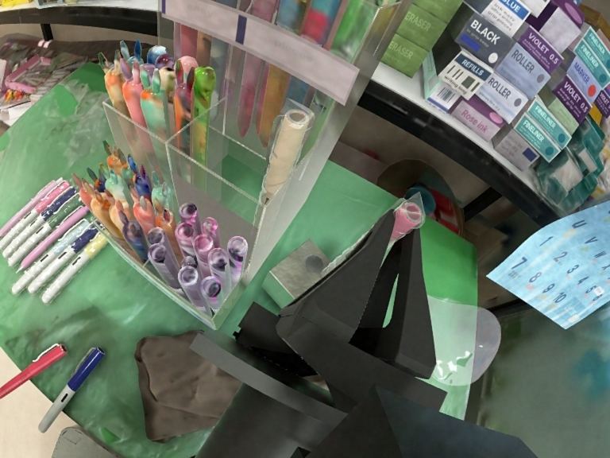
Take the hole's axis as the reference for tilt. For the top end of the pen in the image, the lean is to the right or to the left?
left
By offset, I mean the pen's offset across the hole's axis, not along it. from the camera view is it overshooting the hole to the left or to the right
to the right
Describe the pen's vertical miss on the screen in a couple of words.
Too far down
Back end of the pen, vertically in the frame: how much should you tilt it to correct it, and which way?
4°, up
